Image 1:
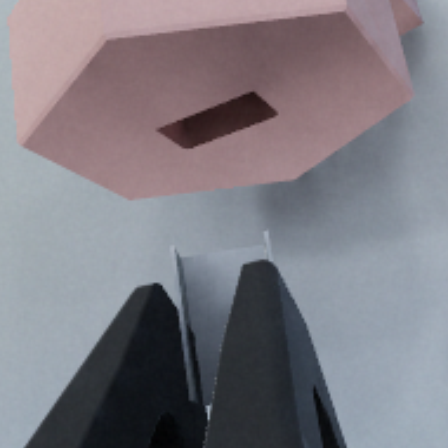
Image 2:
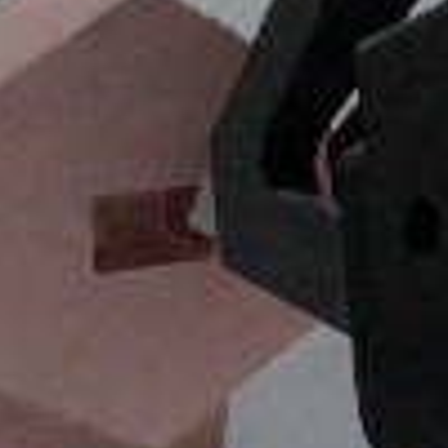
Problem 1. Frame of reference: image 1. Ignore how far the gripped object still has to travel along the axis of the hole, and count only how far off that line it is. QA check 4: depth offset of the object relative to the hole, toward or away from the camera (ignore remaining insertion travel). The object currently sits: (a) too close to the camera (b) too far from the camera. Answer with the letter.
a
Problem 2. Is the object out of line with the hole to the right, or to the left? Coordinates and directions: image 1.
left
